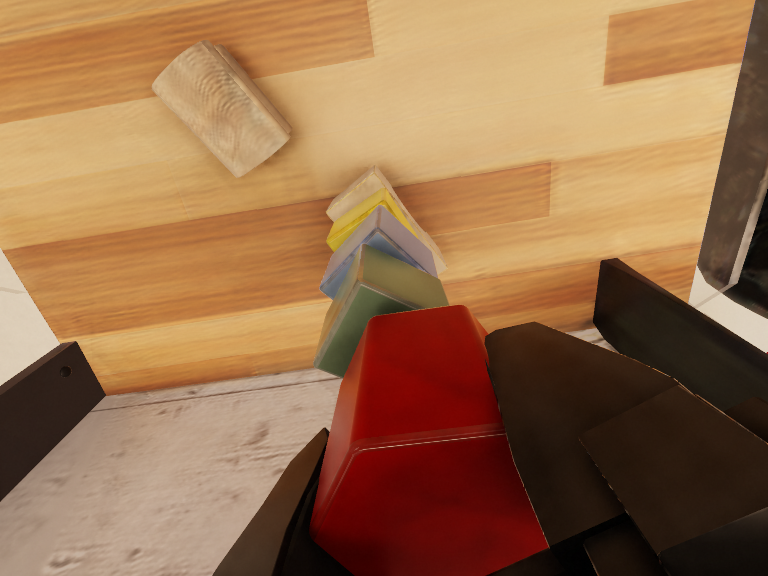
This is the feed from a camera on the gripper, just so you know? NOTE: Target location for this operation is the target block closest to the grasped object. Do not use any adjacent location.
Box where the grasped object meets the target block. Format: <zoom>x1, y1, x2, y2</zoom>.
<zoom>220, 126, 670, 576</zoom>
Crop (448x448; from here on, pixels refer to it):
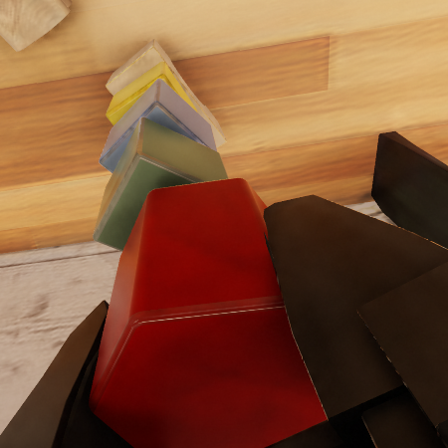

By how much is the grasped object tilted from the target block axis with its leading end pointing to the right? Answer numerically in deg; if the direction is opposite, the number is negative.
1

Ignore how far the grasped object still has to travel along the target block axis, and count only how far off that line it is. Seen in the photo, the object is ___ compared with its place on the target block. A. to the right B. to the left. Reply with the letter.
A

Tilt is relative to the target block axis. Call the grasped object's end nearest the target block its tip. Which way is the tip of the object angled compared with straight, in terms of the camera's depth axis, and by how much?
Away from the camera, 3°

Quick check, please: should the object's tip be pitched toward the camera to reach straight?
Yes

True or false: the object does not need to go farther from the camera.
True

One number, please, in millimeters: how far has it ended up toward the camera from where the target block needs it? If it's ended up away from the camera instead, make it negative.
-5.3 mm
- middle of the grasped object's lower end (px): (204, 248)
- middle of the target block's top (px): (162, 220)
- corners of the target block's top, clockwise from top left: (137, 151), (239, 197), (184, 278), (89, 242)
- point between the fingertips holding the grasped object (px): (209, 296)
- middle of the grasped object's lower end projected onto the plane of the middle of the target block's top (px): (201, 232)
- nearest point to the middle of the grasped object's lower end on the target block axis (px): (163, 235)
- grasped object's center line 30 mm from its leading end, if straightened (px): (225, 355)
